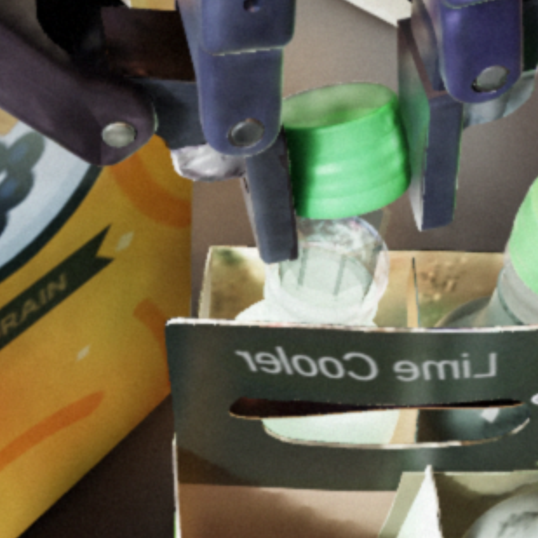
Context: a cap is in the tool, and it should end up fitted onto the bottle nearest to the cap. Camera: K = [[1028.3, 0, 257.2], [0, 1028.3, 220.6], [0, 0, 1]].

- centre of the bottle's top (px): [337, 214]
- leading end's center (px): [345, 191]
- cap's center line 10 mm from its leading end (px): [336, 141]
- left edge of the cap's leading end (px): [278, 199]
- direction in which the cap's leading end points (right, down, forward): [0.20, 0.90, 0.40]
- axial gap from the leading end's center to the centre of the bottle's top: 7.4 mm
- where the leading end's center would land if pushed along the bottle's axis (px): [340, 215]

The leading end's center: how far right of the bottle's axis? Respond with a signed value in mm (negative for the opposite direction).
0.6

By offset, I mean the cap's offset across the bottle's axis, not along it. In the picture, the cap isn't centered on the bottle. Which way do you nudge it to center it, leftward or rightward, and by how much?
Leftward, 0.6 mm

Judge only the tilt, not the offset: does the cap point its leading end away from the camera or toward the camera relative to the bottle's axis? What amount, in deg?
26° toward

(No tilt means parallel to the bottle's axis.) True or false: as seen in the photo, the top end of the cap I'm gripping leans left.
True
